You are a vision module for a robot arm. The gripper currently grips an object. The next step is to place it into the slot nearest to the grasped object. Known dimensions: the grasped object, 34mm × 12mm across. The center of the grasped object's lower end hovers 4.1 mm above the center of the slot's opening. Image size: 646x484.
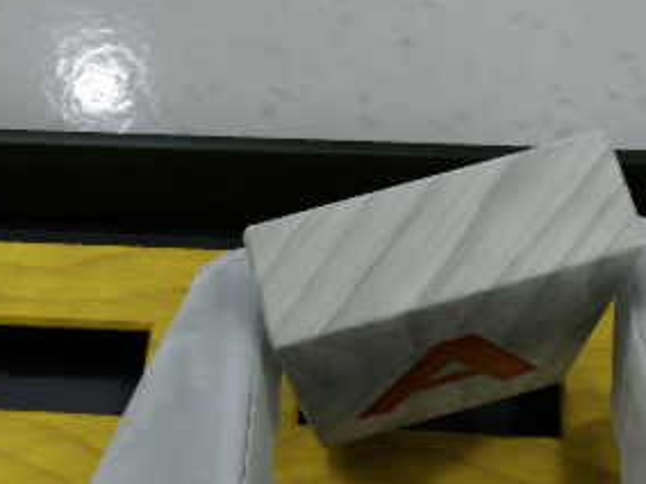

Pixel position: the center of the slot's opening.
(429, 383)
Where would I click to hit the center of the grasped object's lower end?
(430, 373)
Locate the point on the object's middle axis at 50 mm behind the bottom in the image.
(441, 257)
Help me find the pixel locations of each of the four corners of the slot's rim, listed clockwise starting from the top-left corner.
(303, 330), (563, 342), (564, 439), (293, 425)
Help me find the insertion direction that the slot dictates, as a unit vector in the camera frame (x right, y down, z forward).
[0.06, 0.47, 0.88]
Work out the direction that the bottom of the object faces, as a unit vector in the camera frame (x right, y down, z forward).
[0.06, 0.27, 0.96]
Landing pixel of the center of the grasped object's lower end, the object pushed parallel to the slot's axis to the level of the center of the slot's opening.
(429, 385)
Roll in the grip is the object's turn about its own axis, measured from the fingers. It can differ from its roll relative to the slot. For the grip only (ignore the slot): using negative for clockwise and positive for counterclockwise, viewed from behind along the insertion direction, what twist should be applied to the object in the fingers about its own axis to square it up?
-15.2°
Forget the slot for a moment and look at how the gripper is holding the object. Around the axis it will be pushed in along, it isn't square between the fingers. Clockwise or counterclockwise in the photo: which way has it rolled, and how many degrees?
counterclockwise, 15.2 degrees
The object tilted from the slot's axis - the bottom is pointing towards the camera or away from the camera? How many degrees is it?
Away, 12.1°
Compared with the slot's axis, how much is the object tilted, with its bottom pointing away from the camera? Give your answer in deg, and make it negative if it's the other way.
12.1
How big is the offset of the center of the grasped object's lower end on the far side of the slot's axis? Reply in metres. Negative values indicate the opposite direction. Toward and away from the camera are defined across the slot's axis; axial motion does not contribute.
-0.0004
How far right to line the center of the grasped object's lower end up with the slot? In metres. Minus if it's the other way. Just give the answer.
0.0000
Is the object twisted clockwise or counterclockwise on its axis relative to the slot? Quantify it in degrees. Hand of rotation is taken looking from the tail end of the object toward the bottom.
Counterclockwise, 18.8°
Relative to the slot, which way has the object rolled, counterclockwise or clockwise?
Counterclockwise
